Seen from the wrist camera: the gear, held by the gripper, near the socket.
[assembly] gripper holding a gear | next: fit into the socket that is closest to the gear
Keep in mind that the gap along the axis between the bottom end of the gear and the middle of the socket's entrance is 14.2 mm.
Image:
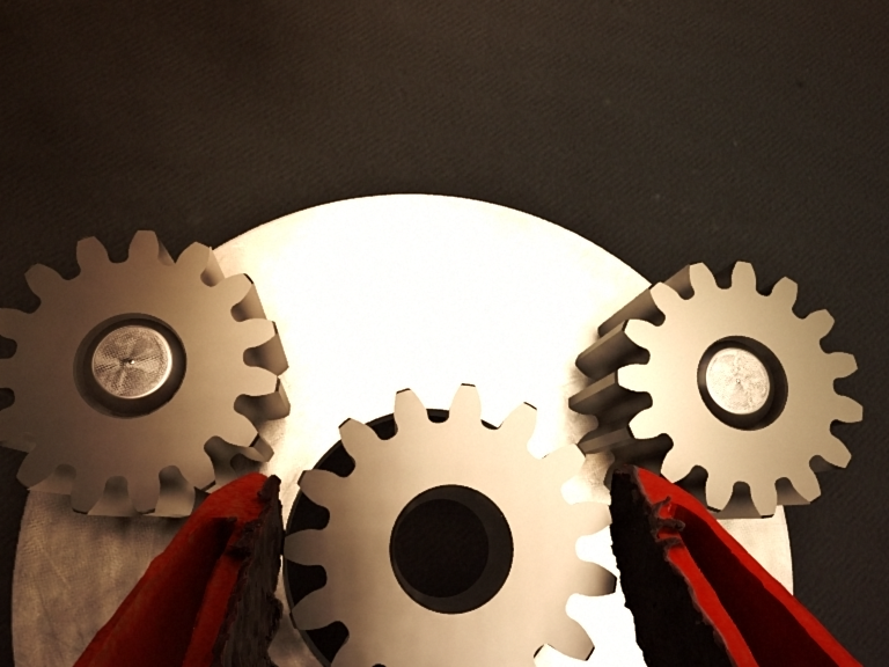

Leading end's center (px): [441, 547]
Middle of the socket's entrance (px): [429, 551]
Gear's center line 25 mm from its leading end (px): [451, 547]
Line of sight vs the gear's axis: 3 degrees
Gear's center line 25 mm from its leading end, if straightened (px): [467, 552]
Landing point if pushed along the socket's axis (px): [430, 545]

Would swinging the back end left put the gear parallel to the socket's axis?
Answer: No

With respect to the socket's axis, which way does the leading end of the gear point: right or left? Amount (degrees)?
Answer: Right, 5 degrees

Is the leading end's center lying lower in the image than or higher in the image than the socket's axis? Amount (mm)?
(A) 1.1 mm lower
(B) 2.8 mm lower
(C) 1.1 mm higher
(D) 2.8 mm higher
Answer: C

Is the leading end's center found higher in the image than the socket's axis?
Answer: Yes
